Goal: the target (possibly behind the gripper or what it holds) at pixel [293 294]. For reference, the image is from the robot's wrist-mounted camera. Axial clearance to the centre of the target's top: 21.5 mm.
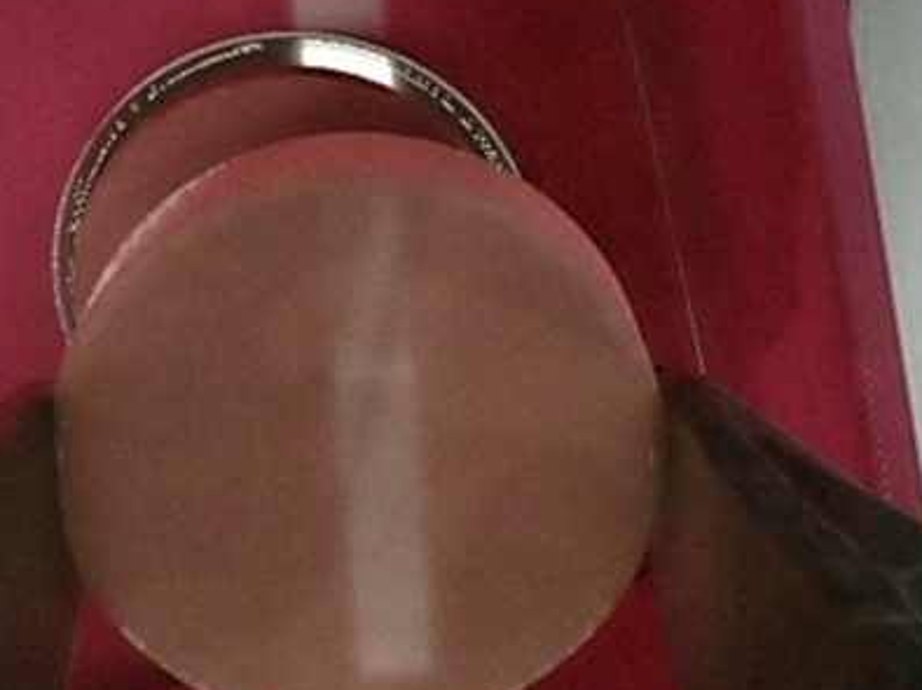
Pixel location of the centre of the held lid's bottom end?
(357, 413)

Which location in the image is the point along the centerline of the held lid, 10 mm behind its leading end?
(356, 457)

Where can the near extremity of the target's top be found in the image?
(308, 73)

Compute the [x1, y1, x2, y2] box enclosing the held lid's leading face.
[70, 131, 646, 661]

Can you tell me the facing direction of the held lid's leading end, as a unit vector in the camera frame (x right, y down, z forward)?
[0.02, -0.34, 0.94]

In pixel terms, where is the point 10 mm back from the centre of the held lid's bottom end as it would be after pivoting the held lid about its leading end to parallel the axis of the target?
(357, 457)

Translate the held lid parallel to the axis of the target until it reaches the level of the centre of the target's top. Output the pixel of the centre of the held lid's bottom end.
(359, 334)

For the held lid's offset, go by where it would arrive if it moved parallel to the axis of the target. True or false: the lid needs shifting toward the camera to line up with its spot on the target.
True

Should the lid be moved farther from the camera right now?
No

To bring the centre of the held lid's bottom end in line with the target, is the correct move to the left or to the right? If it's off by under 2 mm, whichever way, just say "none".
left

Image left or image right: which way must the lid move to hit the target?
Image left
